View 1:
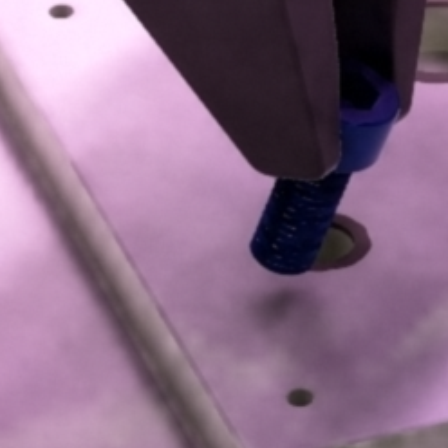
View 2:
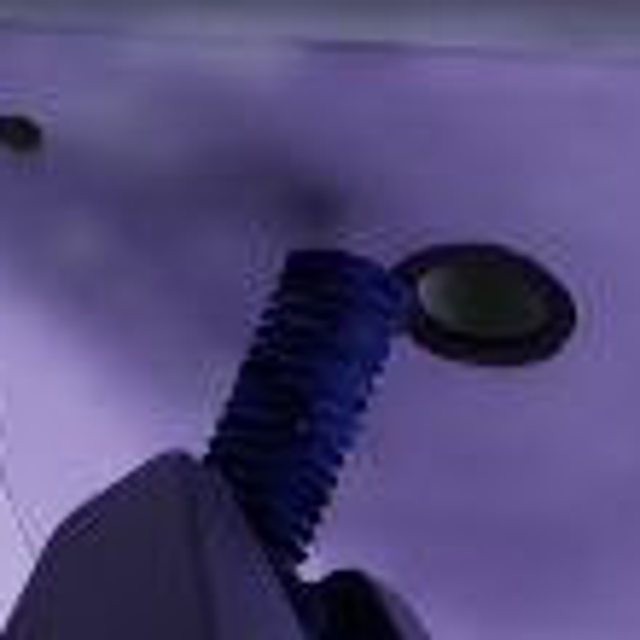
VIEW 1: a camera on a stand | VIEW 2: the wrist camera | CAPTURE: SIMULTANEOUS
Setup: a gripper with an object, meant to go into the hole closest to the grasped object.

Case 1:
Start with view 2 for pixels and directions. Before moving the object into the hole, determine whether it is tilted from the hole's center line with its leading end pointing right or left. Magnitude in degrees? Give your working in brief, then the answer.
Leading end at [349, 277]
10 mm back along its center line: [291, 419]
If it were straight, that would be at [315, 405]
The difference has a component of 21.4 px left
At about 16.55 px/mm, that's 21.4 / 16.55 = 1.3 mm
Its back end leans asin(1.3 / 10) = 7° that way, so its leading end points right
Answer: Right, 7°
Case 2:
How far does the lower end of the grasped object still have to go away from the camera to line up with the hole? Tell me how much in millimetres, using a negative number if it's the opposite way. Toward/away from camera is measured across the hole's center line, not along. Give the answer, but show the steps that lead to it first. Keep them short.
View 2: leading end at [349, 277], hole at [480, 307]
View 1: leading end at [281, 254], hole at [319, 241]
Let g be the gap along the axis, d the offset away from view 2's camera, and s the offset to the right in view 2
s ≈ -8.5 mm
In view 2 it looks 0.0 mm out along the axis: 0.79 g + 0.61 d + 0.02 s = 0.0
In view 1 it looks -4.7 mm across the axis (right is positive): 0.99 d - 0.12 s = -4.7
Solving: g = 4.7 mm, d = -5.8 mm
Answer: 5.8
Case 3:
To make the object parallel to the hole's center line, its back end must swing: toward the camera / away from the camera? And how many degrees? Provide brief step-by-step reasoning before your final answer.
If it were straight, the object would be seen about 53° from end-on
It's seen about 69° from end-on
Its back end leans 69 - 53 = 16° away from the camera, so its leading end points toward the camera
Answer: Toward, 16°
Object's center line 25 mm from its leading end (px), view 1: [342, 109]
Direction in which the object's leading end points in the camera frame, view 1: [-0.29, 0.73, 0.62]
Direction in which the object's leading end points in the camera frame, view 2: [0.37, -0.81, 0.45]
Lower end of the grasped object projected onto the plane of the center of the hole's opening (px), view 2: [364, 222]
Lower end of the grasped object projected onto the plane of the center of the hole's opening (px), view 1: [281, 284]
